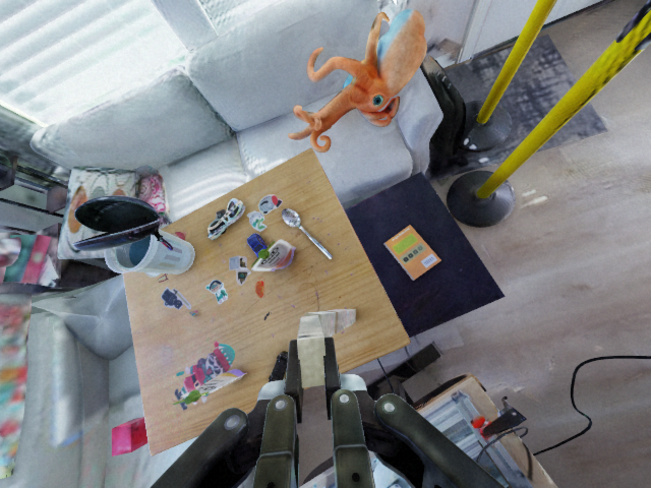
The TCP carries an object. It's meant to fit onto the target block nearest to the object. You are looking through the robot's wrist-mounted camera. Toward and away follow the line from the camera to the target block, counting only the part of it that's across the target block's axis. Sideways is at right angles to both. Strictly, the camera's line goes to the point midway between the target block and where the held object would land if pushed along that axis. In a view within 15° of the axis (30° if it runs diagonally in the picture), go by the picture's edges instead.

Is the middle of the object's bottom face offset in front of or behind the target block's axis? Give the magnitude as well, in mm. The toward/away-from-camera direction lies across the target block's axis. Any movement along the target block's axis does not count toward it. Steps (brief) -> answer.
Leading end at (310, 331), target block at (311, 328)
Gap along the axis ≈ 7.3 mm
Pushed straight on, it lands at (312, 330)
Its miss has a component of 0.6 px toward the viewer
Scale that way ≈ 1.11 px/mm
Offset = 0.6 / 1.11 = 0.5 mm
=> in front, 0.5 mm

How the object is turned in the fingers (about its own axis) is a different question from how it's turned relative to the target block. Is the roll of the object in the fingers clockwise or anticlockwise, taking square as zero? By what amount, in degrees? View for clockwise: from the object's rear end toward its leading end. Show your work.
Across its leading end, its midline runs from (301, 332) to (319, 330)
Square in the fingers, that would run from (301, 331) to (319, 330)
So it's rolled about 2° anticlockwise
=> anticlockwise, 2°

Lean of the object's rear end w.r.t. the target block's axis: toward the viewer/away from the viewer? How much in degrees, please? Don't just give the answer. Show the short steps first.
Leading end at (310, 331)
50 mm back along its center line: (312, 349)
If it were straight, that would be at (289, 339)
The difference has a component of 17.7 px toward the viewer
At about 1.49 px/mm, that's 17.7 / 1.49 = 11.9 mm
Its rear end leans asin(11.9 / 50) = 14° that way, so its leading end points away from the viewer
=> toward, 14°

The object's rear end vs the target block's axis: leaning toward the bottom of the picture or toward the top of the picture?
down

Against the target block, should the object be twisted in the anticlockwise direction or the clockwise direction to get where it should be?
clockwise

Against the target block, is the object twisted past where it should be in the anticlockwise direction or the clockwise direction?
anticlockwise
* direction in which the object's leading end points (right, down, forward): [-0.08, 0.12, 0.99]
